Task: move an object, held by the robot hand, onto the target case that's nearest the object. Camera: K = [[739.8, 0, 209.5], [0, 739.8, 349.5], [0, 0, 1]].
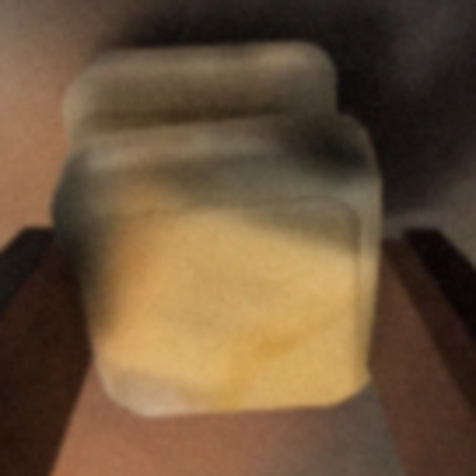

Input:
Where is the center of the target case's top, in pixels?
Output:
(196, 215)
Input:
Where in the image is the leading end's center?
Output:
(226, 249)
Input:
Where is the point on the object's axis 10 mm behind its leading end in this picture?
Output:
(225, 302)
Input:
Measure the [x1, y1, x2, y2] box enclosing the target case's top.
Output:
[59, 100, 315, 309]
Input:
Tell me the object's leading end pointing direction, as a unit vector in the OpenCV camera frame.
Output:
[0.02, -0.68, 0.73]
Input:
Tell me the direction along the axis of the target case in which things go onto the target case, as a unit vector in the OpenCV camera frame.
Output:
[0.19, -0.68, 0.71]
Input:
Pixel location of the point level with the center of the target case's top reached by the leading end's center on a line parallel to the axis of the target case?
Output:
(236, 215)
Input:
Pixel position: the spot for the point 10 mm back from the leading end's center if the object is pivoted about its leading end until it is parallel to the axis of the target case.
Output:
(210, 302)
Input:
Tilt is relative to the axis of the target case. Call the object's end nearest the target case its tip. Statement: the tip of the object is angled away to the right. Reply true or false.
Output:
false
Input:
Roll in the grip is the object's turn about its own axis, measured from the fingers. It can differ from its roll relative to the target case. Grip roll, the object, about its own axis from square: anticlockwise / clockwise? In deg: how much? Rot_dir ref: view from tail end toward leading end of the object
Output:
6.8° anticlockwise
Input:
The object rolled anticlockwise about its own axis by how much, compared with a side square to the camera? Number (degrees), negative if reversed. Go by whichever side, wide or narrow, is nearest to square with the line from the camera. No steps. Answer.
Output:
7.1
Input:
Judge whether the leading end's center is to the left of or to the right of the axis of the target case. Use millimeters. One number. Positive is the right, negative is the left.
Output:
4.8
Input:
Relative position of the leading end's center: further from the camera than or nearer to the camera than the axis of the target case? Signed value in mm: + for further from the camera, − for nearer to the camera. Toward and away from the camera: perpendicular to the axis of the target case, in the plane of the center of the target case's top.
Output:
-2.1
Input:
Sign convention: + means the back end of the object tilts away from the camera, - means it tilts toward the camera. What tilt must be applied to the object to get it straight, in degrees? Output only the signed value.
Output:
+3.8
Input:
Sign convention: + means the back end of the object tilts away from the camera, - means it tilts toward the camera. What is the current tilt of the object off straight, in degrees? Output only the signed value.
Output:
-3.8
